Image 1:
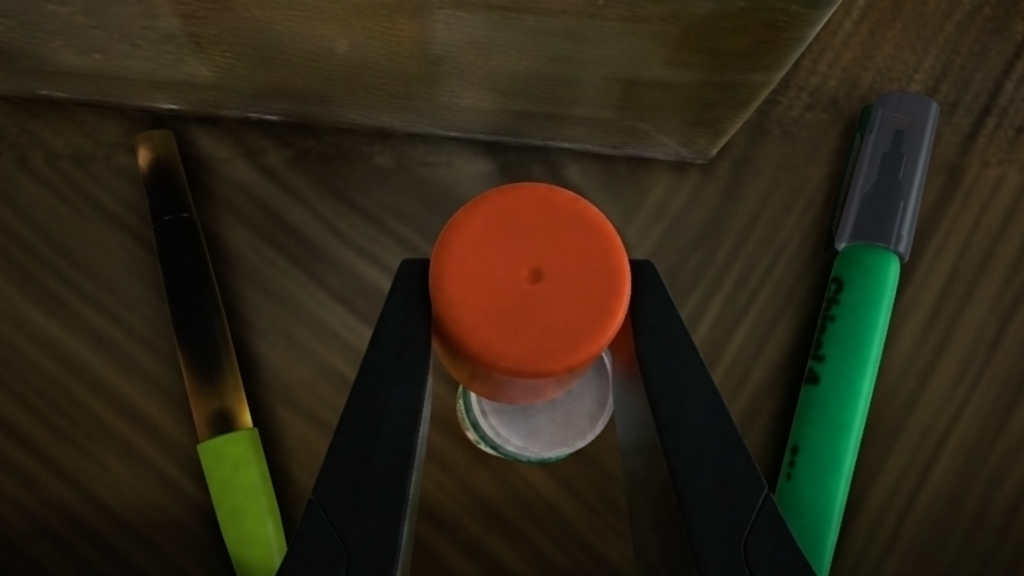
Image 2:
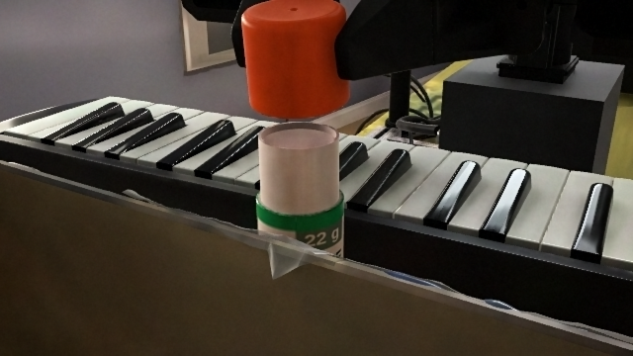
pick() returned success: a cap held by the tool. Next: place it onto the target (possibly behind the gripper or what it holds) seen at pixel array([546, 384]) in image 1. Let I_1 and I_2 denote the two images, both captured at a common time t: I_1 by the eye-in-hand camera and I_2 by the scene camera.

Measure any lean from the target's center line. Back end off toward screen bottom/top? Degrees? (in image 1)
Toward screen top, 6°
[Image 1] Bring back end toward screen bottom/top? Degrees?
Toward screen bottom, 6°
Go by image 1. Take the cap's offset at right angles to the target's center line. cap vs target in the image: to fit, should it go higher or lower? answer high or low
low
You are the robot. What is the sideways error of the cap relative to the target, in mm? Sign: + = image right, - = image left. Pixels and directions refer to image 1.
-5.6 mm
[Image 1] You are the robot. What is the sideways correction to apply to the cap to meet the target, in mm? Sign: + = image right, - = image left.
+5.6 mm
